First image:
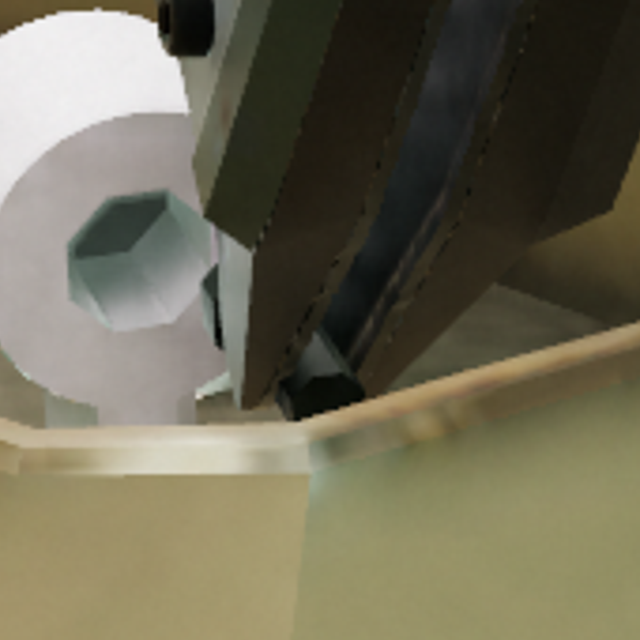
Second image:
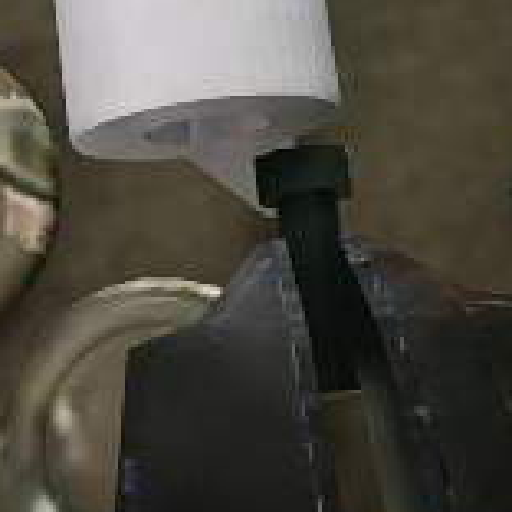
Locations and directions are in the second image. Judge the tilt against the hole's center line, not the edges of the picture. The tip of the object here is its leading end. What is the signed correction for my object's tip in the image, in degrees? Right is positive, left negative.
-2°
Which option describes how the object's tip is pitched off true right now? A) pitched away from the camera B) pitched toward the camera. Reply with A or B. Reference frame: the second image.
A
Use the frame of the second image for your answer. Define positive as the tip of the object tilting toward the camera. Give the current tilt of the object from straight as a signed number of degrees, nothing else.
-2
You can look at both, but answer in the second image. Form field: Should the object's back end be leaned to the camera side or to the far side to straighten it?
The back end should be leaned 2° to the far side.
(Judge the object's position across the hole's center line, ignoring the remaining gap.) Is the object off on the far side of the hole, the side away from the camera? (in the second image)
Yes
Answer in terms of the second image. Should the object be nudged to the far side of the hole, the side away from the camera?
No
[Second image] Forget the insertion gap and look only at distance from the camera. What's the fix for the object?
Move it toward the camera.
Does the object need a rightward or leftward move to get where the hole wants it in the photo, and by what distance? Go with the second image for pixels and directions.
Leftward, 8 mm
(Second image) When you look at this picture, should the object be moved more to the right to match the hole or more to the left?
left
